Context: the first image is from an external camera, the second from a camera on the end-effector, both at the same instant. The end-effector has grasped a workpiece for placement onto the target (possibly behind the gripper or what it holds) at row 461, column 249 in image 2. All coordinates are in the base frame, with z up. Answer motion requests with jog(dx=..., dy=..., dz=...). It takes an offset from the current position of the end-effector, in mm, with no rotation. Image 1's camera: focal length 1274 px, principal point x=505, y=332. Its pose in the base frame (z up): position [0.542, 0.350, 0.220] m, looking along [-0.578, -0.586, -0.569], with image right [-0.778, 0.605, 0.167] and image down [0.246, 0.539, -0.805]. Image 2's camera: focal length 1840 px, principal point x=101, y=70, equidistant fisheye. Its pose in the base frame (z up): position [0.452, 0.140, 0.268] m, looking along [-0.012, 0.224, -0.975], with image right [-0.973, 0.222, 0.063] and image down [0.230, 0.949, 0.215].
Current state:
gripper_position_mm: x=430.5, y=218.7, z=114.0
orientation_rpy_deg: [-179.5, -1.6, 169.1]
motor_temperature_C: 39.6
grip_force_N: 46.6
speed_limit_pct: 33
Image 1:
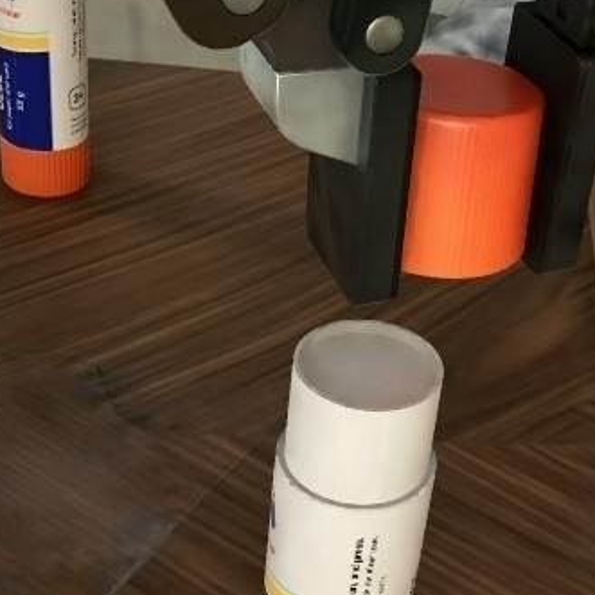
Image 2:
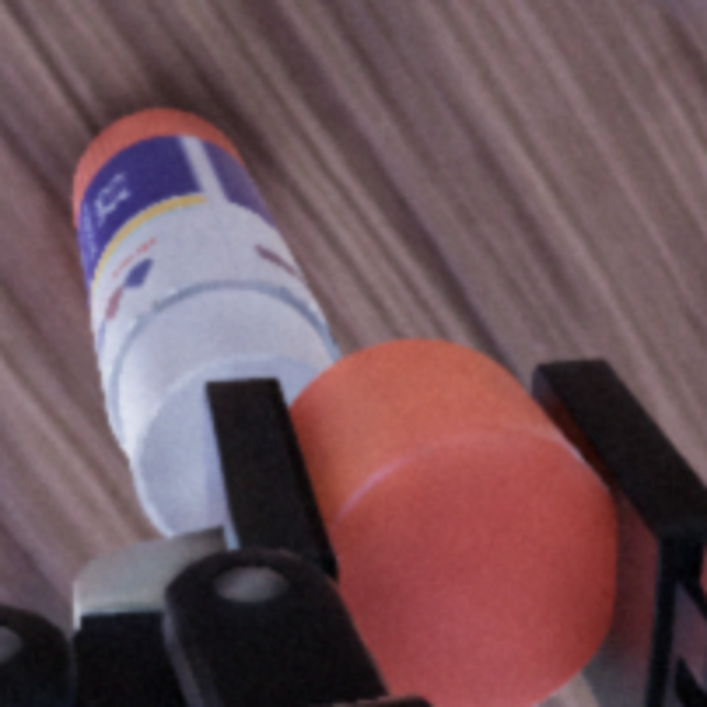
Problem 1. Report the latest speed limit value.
33%
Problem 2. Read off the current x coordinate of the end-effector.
430.5 mm
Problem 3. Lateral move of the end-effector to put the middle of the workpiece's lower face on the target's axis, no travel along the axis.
jog(dx=13.0, dy=3.4, dz=0.0)
